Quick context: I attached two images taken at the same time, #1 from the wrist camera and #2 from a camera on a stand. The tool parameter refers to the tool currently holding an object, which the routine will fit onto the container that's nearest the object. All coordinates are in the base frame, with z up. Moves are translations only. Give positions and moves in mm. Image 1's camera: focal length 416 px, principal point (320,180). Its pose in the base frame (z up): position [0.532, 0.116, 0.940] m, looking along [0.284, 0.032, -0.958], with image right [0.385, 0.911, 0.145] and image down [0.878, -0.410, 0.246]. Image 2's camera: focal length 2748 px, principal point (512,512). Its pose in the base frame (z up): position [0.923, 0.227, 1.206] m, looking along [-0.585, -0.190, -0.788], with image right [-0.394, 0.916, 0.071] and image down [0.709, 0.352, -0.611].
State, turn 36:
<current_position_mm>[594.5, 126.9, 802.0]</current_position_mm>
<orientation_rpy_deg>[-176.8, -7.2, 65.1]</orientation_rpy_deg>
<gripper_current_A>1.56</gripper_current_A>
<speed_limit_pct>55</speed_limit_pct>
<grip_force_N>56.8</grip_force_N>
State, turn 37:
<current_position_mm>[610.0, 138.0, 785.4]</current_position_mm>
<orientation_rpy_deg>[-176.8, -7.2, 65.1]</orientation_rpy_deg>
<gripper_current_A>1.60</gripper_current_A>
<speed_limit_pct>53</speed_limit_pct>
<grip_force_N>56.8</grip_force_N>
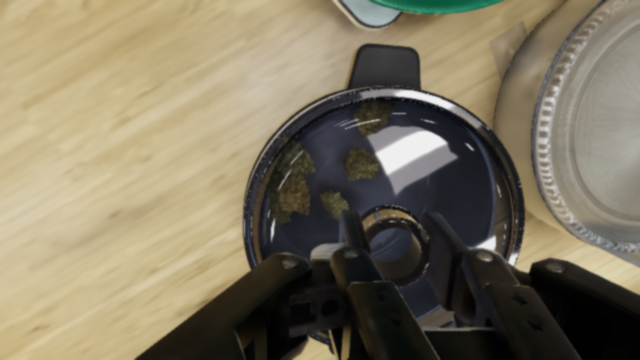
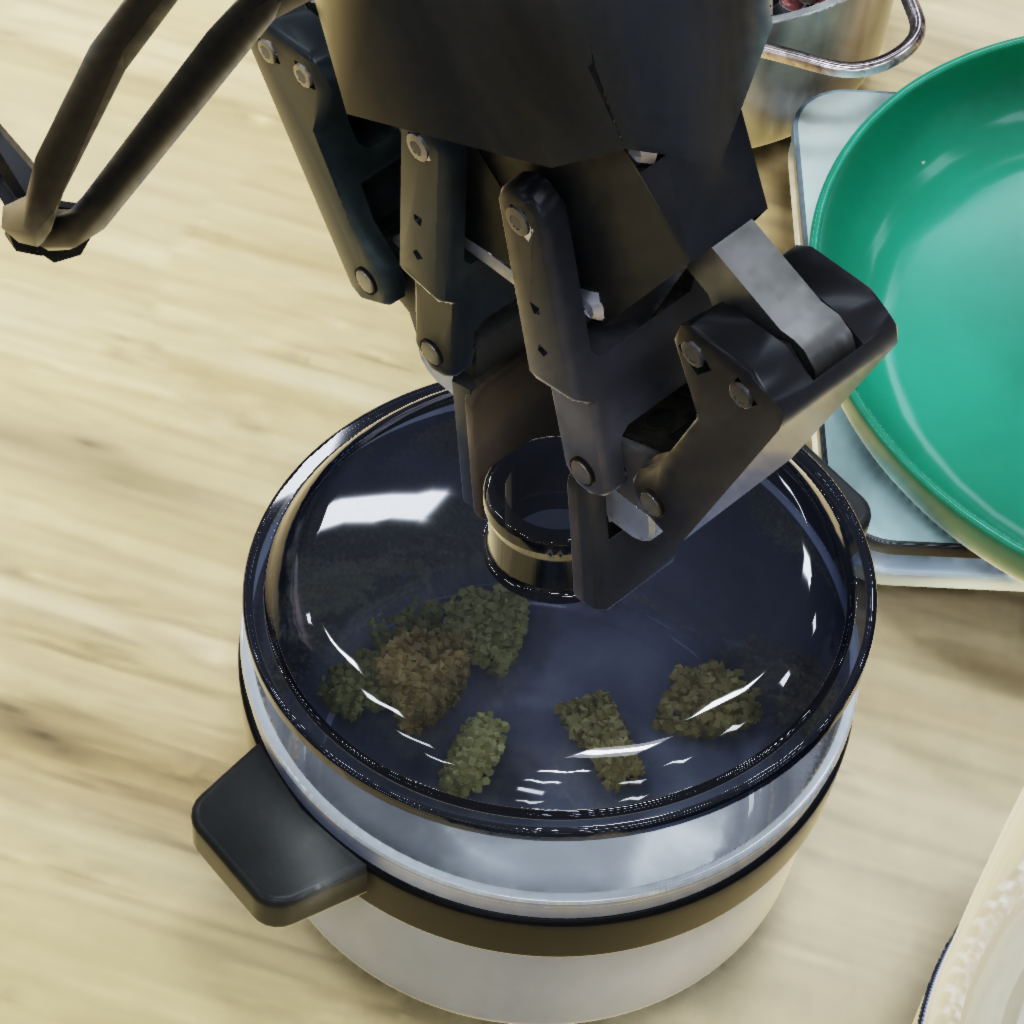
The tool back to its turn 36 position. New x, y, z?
[594.5, 126.9, 802.0]
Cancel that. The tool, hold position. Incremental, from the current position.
[0.0, 0.0, 0.0]
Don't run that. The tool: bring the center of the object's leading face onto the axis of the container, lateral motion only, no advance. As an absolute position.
[610.9, 138.1, 785.4]
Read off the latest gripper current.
1.60 A
